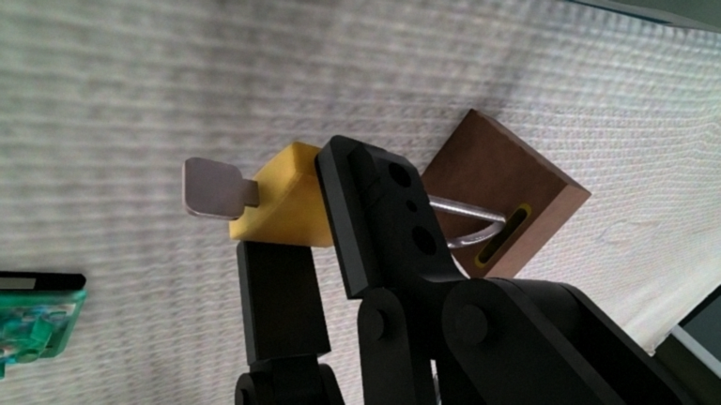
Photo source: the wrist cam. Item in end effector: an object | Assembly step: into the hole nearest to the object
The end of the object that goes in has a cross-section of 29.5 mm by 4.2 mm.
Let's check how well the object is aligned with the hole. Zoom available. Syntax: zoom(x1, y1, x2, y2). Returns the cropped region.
zoom(280, 70, 610, 400)
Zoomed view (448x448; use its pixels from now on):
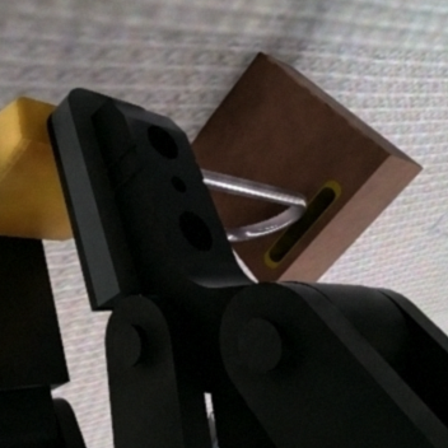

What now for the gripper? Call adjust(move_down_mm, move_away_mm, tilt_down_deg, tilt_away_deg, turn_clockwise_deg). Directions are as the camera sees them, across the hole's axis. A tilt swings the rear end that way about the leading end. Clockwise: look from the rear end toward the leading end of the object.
adjust(0.1, 0.1, -1, 1, -23)

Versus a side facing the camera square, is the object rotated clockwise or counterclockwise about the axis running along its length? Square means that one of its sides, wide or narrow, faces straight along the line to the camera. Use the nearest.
counterclockwise

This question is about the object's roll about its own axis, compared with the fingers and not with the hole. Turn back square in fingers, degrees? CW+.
-5°

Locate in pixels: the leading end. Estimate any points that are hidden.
(284, 222)

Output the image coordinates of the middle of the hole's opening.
(300, 225)

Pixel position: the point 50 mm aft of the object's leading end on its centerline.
(172, 203)

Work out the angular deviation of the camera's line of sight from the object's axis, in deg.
33°

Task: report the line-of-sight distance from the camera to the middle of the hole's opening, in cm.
18.5 cm

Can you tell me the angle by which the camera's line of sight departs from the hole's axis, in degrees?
32°

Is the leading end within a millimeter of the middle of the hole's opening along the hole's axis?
no

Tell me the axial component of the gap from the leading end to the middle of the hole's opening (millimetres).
9.1 mm

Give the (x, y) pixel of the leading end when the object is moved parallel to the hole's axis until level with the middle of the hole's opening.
(301, 225)
